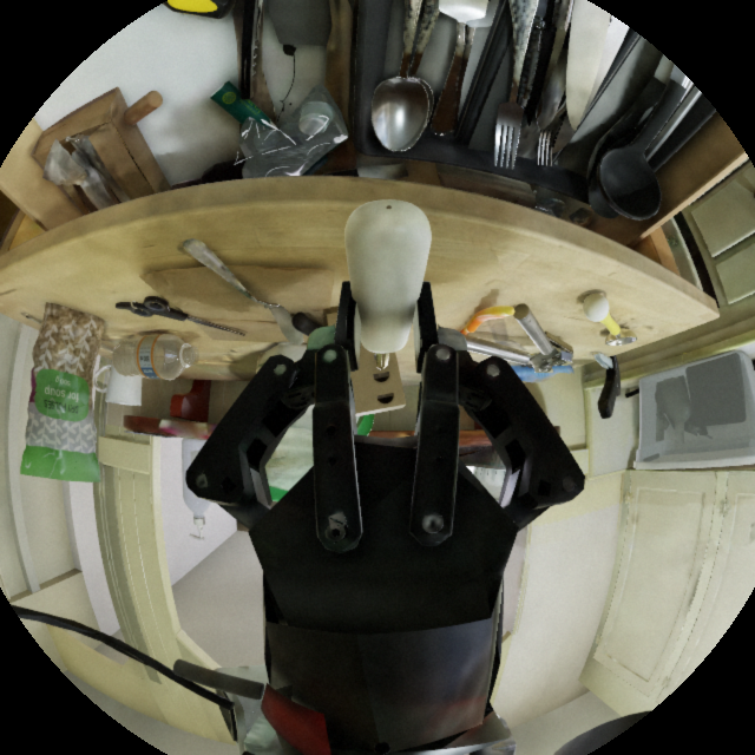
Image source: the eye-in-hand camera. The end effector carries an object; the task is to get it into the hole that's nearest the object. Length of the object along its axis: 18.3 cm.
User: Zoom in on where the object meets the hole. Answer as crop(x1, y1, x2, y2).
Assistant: crop(330, 310, 450, 430)
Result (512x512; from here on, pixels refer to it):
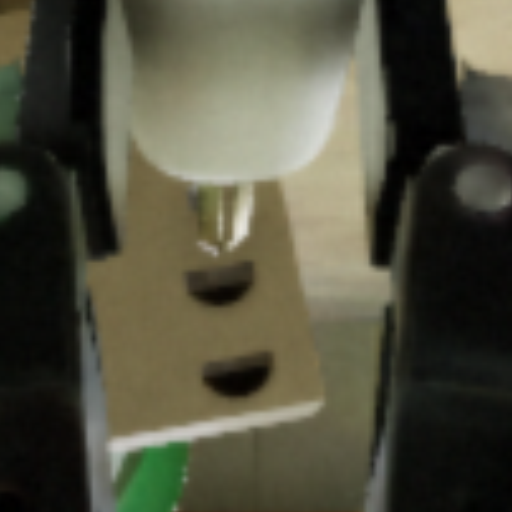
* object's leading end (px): (223, 251)
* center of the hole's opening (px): (222, 285)
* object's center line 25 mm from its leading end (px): (225, 214)
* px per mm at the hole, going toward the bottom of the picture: 4.6
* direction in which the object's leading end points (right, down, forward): [0.00, 0.24, 0.97]
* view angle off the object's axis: 16°
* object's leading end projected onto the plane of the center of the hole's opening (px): (223, 269)
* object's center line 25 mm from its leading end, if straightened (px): (223, 222)
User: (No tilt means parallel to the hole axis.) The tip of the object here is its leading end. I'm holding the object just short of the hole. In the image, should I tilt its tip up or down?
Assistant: Up
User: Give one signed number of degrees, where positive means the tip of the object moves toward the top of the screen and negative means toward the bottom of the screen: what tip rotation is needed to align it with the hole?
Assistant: 4
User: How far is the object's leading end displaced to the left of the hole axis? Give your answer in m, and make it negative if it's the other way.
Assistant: -0.0004
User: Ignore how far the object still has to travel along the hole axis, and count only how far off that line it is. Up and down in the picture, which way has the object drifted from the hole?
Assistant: Up
